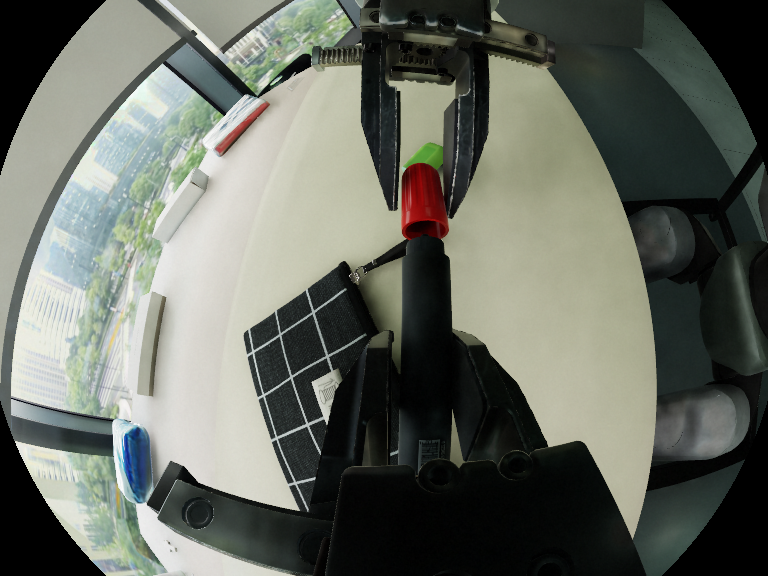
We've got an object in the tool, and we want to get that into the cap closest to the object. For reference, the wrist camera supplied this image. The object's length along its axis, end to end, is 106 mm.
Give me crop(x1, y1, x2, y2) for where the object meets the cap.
crop(330, 170, 540, 380)
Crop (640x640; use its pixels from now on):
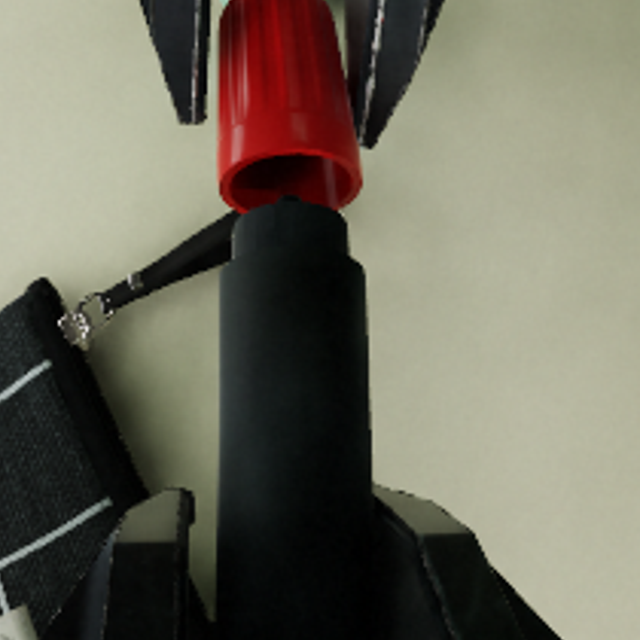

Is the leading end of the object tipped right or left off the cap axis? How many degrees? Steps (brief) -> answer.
Leading end at (289, 196)
50 mm back along its center line: (294, 576)
If it were straight, that would be at (308, 576)
The difference has a component of 13.1 px left
At about 8.57 px/mm, that's 13.1 / 8.57 = 1.5 mm
Its rear end leans asin(1.5 / 50) = 2° that way, so its leading end points right
So: right, 2 degrees

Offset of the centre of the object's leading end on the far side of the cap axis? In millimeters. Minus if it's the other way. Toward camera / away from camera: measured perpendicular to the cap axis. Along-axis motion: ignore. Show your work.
Leading end at (289, 196), cap at (290, 187)
Gap along the axis ≈ 0.4 mm
Pushed straight in, it lands at (289, 193)
Its miss has a component of 6.3 px away from the camera
Scale that way ≈ 3.77 px/mm
Offset = 6.3 / 3.77 = 1.7 mm
So: 1.7

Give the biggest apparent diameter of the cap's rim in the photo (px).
124 px

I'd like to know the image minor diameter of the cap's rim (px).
63 px

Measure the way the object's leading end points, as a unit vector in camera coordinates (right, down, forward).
[0.03, -0.95, 0.32]

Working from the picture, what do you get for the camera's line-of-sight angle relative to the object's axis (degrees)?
60 degrees

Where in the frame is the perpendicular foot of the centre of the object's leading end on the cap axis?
(291, 189)

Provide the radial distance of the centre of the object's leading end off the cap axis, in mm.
1.7 mm
